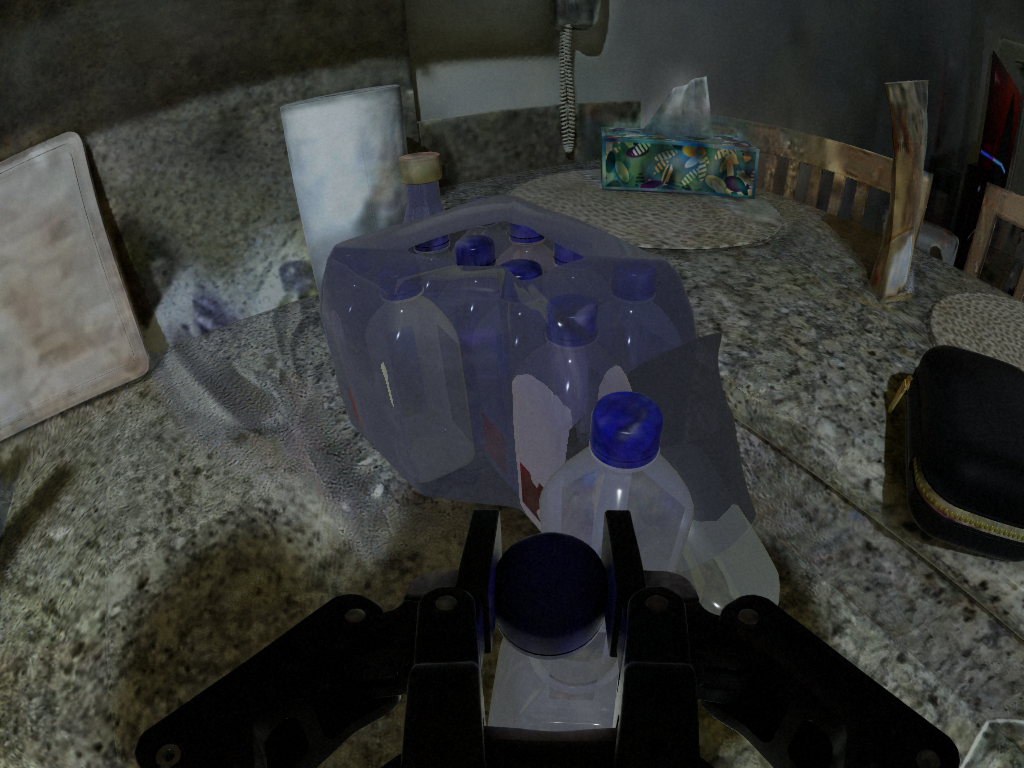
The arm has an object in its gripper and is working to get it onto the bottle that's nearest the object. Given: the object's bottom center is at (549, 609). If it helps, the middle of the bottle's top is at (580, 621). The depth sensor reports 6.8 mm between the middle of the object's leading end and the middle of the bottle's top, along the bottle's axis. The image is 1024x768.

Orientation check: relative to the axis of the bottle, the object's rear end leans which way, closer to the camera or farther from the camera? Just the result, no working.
closer
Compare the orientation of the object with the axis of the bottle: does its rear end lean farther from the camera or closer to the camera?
closer
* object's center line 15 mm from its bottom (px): (549, 586)
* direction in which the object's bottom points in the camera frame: [0.06, 0.75, 0.66]
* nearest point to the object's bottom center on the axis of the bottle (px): (581, 610)
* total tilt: 6 deg
